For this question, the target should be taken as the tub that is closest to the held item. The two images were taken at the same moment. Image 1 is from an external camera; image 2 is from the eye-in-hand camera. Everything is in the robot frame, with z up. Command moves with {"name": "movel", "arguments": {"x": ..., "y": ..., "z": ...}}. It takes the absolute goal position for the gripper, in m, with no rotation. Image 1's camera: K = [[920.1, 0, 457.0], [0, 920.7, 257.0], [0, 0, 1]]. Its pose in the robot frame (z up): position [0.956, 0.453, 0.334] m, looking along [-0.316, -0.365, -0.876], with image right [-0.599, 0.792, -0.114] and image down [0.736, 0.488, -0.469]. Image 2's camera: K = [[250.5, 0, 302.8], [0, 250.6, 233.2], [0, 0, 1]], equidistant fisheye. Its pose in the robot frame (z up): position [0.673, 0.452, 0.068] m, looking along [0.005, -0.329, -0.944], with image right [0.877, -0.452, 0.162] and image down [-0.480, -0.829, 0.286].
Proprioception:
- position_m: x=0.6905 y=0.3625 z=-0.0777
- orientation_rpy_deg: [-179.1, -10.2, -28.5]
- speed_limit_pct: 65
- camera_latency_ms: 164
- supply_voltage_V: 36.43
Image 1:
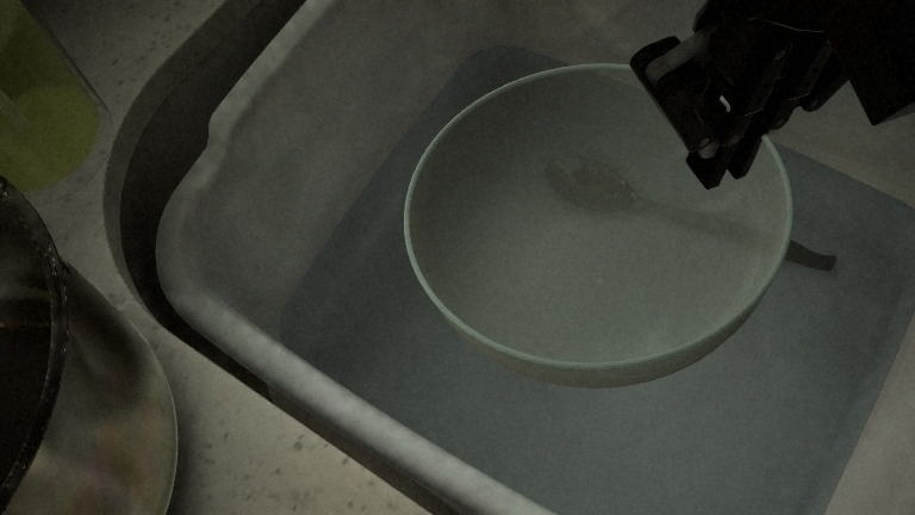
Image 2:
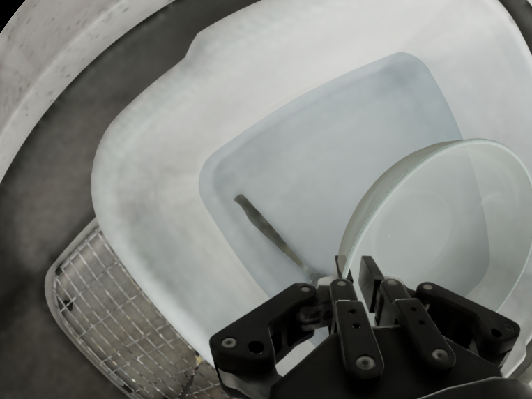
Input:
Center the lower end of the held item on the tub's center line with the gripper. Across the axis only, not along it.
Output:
{"name": "movel", "arguments": {"x": 0.6793, "y": 0.3567, "z": -0.0777}}
